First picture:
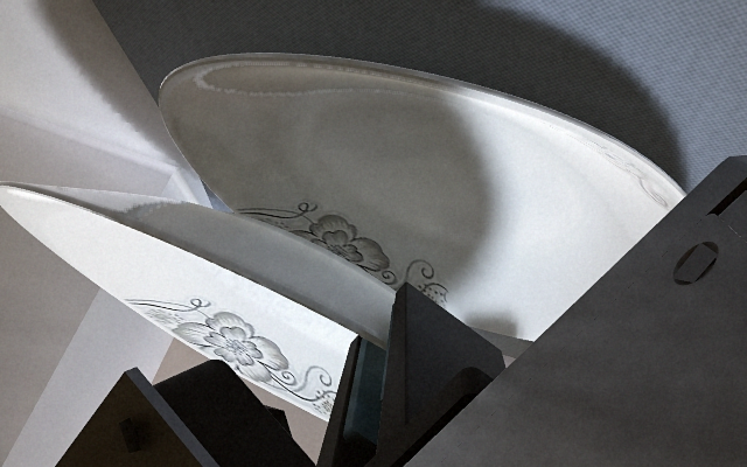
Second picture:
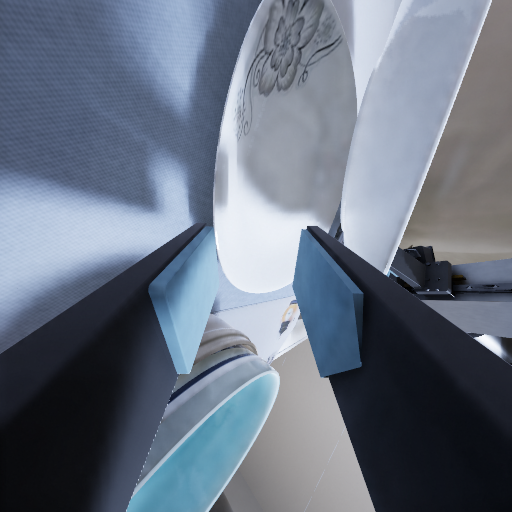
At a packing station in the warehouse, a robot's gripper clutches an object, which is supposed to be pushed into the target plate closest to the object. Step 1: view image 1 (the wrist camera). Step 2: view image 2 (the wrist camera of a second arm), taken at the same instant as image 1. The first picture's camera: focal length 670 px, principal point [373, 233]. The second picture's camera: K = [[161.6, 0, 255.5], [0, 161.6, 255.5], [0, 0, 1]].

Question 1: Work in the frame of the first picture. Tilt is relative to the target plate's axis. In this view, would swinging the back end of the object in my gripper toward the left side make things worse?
Yes

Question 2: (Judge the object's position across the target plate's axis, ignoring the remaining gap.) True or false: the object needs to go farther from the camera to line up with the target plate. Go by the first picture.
False

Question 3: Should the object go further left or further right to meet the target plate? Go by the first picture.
right
